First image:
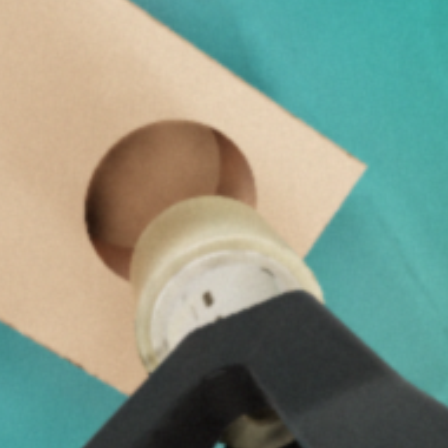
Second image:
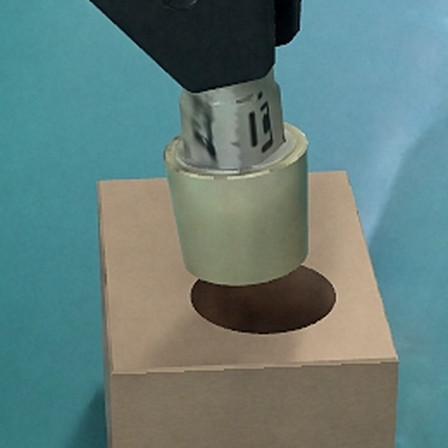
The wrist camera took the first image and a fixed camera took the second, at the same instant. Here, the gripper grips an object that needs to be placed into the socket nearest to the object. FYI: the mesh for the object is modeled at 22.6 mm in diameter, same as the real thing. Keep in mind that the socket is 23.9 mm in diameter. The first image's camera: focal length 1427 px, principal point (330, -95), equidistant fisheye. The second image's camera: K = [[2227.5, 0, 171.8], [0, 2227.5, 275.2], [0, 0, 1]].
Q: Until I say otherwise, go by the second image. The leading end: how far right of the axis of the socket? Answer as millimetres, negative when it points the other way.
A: -3
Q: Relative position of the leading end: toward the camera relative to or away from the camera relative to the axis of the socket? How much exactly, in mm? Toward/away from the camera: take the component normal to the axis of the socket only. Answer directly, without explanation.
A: Toward, 5 mm
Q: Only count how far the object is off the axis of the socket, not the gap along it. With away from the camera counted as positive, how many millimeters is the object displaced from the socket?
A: -5 mm
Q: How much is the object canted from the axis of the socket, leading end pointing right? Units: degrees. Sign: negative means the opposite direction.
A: +5
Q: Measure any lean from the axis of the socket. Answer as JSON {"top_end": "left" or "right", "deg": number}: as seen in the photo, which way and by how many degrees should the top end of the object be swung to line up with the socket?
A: {"top_end": "right", "deg": 5}
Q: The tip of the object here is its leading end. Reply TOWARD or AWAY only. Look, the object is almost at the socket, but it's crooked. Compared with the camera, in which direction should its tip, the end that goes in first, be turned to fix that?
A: AWAY
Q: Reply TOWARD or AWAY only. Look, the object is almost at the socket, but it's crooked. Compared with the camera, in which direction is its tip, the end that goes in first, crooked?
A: TOWARD
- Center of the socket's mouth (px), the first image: (171, 206)
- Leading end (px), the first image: (206, 268)
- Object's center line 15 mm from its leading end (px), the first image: (225, 312)
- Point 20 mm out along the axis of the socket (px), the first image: (208, 249)
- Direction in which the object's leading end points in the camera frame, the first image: [-0.23, -0.11, 0.97]
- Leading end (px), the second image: (246, 257)
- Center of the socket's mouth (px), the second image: (263, 295)
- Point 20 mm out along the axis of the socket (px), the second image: (264, 188)
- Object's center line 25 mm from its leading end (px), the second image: (231, 114)
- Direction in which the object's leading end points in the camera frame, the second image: [0.10, 0.88, 0.47]
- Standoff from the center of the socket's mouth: 10 mm
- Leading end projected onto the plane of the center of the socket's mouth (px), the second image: (245, 312)
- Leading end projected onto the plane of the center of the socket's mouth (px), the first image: (187, 245)
